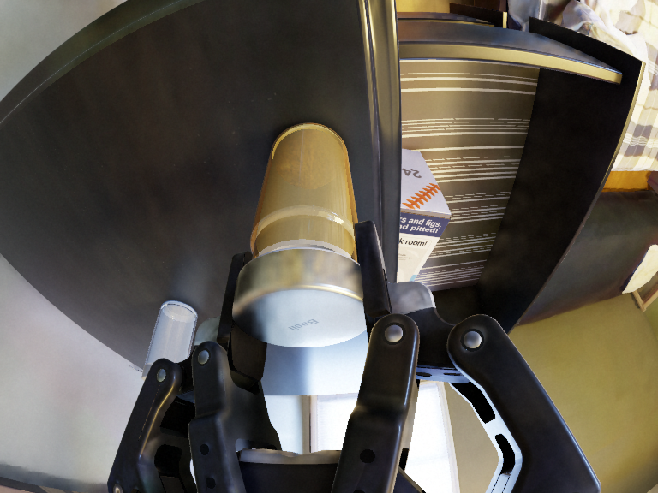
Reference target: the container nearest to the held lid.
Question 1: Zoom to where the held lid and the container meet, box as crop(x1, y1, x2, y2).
crop(200, 160, 410, 370)
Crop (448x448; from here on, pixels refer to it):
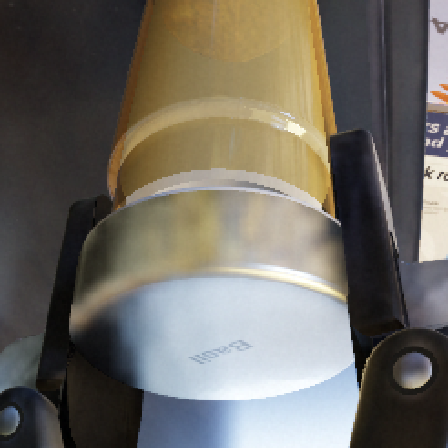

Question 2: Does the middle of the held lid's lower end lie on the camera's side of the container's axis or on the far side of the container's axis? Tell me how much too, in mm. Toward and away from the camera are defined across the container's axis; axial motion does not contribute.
Camera's side, 4 mm

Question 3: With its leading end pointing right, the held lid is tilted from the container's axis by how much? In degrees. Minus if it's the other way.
-1

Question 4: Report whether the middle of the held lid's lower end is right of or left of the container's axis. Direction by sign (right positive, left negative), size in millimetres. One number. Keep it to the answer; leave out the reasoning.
0

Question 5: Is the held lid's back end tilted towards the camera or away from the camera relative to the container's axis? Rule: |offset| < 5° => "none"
none

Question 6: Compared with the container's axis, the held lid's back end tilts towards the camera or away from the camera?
Away
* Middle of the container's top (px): [223, 197]
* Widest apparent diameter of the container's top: 229 px
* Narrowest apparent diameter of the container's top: 152 px
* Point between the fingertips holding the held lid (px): [230, 187]
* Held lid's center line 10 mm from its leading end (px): [220, 332]
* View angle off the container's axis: 49°
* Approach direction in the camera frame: [-0.03, -0.74, 0.67]
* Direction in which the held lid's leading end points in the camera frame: [-0.05, -0.77, 0.64]
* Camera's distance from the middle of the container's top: 11.4 cm
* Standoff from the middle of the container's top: 19 mm
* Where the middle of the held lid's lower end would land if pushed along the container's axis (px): [223, 184]
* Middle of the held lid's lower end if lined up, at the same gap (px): [221, 287]
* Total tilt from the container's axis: 3°
